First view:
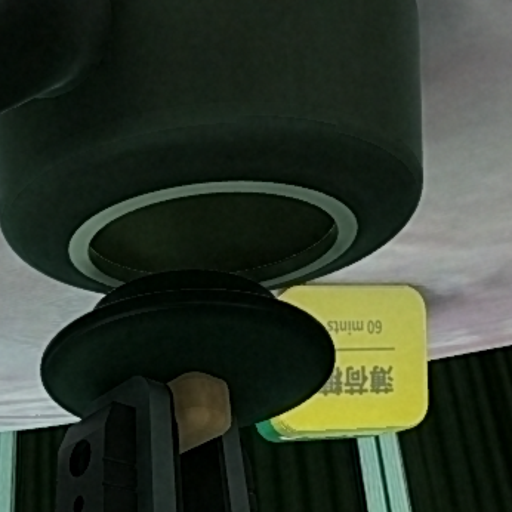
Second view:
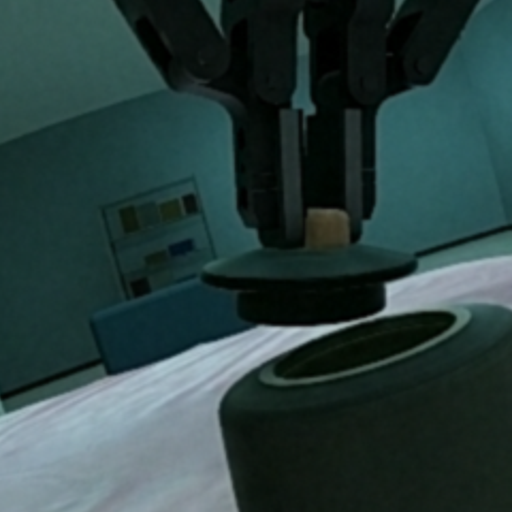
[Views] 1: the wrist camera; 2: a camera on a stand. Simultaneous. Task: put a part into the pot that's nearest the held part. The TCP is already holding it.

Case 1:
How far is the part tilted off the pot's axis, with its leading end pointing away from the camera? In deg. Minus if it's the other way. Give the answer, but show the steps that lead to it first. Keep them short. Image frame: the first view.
If it were straight, the part would be seen about 74° from end-on
It's seen about 60° from end-on
Its tail end leans 74 - 60 = 14° closer to the camera, so its leading end points farther from the camera
=> 14

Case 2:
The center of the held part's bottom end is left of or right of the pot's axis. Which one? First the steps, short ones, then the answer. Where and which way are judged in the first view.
Leading end at (186, 324), pot at (213, 250)
Gap along the axis ≈ 11.0 mm
Pushed straight in, it lands at (182, 276)
Its miss has a component of 32.6 px left
Scale that way ≈ 4.67 px/mm
Offset = 32.6 / 4.67 = 7.0 mm
=> Left

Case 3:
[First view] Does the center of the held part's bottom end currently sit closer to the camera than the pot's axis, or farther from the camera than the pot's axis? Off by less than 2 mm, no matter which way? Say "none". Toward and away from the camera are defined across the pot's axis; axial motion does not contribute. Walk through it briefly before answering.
The first view: leading end at (186, 324), pot at (213, 250)
The second view: leading end at (311, 308), pot at (363, 341)
Let g be the gap along the axis, d the offset away from the first view's camera, and s the offset to the right in the first view
s ≈ -7.0 mm
In the first view it looks 15.4 mm out along the axis: 0.93 g + 0.38 d + 0.01 s = 15.4
In the second view it looks -11.3 mm across the axis (right is positive): -0.95 d - 0.3 s = -11.3
Solving: g = 10.9 mm, d = 14.1 mm
=> Farther
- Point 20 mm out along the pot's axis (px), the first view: (222, 346)
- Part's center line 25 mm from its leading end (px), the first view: (192, 435)
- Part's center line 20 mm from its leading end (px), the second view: (307, 236)
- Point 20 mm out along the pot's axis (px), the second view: (341, 268)
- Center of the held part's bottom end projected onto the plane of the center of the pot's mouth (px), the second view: (322, 345)

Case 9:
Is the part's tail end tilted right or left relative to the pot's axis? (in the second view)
Right

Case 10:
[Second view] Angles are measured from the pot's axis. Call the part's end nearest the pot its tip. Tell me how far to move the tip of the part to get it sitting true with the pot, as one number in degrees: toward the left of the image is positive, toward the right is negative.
-14°

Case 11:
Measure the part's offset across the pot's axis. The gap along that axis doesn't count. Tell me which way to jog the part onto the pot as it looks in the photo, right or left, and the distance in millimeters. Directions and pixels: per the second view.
Right, 10.9 millimeters

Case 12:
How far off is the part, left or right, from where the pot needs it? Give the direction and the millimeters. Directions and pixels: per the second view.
10.9 mm left
